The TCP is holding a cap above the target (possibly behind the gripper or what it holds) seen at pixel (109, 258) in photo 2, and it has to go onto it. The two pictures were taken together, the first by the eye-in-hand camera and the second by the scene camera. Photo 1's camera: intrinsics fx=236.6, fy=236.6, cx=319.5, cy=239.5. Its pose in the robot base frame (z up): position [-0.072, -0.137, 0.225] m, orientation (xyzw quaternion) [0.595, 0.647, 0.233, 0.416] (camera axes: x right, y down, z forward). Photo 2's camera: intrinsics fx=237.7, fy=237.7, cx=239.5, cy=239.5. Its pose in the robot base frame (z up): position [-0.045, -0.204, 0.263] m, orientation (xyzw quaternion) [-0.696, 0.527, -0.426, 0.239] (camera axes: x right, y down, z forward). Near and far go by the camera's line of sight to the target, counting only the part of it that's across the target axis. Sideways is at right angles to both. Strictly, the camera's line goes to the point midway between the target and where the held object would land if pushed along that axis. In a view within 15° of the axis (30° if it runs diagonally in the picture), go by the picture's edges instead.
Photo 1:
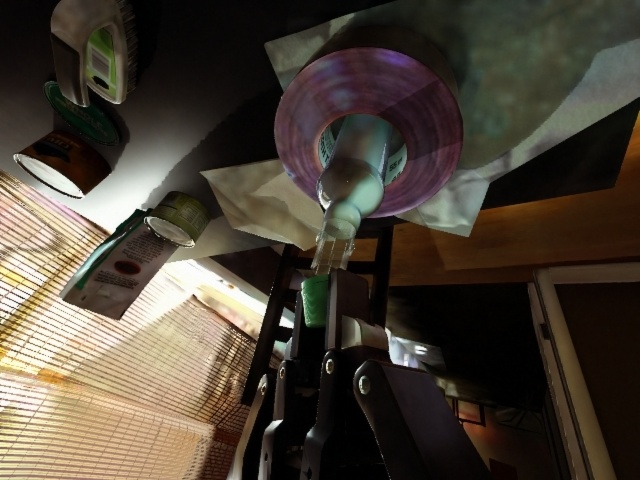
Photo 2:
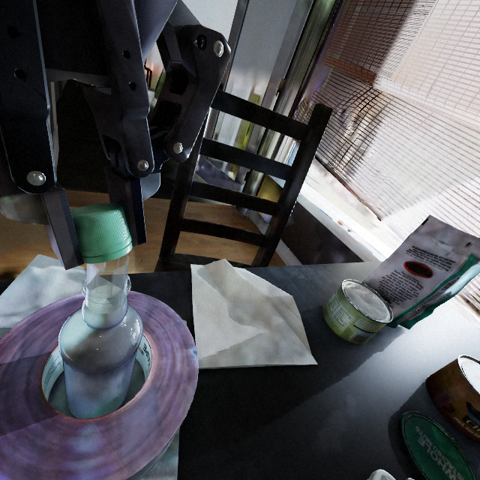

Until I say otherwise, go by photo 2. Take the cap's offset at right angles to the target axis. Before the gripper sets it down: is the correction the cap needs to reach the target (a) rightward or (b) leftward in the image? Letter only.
a

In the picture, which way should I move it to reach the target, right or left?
right

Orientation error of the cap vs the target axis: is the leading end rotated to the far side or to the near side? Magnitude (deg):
Near side, 19°

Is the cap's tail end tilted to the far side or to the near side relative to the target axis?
Far side

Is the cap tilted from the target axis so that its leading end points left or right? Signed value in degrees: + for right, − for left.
16

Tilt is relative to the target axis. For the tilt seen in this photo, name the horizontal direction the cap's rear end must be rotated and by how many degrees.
Right, 16°

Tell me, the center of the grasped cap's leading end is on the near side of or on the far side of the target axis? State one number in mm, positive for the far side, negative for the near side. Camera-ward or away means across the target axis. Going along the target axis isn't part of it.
-3.5

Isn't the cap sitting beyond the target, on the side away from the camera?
No
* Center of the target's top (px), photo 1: (327, 272)
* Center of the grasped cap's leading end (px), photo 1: (323, 281)
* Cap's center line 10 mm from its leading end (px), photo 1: (326, 299)
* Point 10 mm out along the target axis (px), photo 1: (323, 287)
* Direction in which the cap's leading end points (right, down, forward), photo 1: [-0.14, -0.88, 0.45]
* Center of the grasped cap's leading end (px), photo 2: (106, 252)
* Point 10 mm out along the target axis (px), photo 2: (110, 244)
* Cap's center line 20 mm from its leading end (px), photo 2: (95, 214)
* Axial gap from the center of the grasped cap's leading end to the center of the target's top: 7.8 mm
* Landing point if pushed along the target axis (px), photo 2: (105, 263)
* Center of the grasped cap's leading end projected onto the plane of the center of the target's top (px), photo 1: (327, 269)
